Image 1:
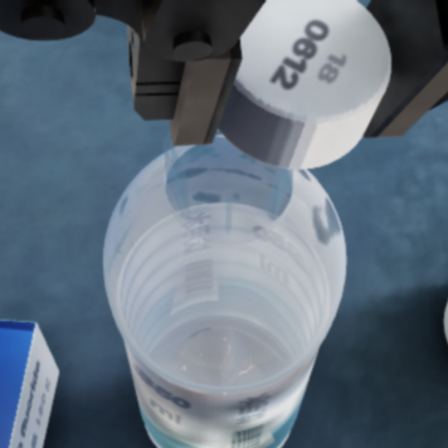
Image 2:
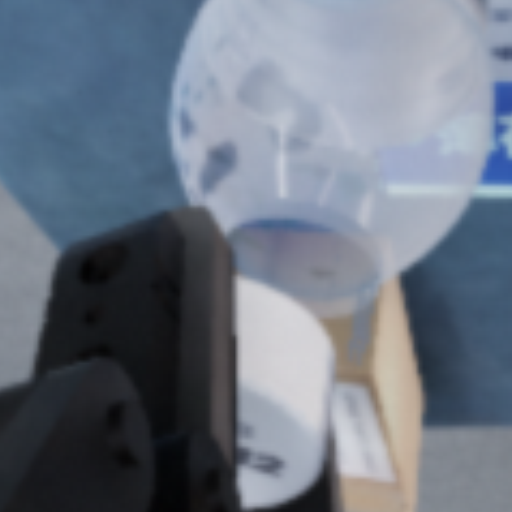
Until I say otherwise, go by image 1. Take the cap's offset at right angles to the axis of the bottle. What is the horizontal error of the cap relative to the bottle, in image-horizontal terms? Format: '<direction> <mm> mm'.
right 9.6 mm
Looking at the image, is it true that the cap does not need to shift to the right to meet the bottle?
Yes
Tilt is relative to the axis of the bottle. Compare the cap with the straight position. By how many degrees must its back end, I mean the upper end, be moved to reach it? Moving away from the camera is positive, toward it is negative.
+3°
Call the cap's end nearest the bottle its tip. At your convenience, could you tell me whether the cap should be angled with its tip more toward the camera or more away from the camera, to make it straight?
Toward
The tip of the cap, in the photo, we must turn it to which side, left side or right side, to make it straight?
right
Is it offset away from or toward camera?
Away
